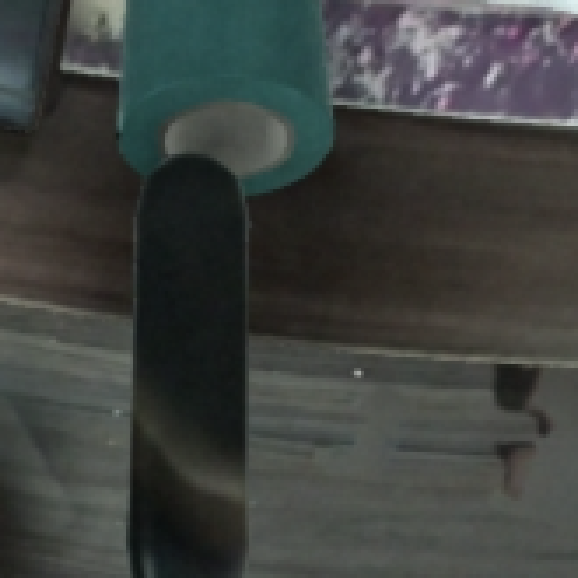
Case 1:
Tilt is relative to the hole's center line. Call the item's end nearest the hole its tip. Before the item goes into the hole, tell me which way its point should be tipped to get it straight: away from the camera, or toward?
Away

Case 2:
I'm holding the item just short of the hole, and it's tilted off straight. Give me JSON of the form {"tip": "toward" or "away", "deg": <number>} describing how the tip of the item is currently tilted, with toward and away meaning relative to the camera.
{"tip": "toward", "deg": 15}

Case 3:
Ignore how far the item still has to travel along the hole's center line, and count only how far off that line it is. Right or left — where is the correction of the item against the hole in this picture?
Right
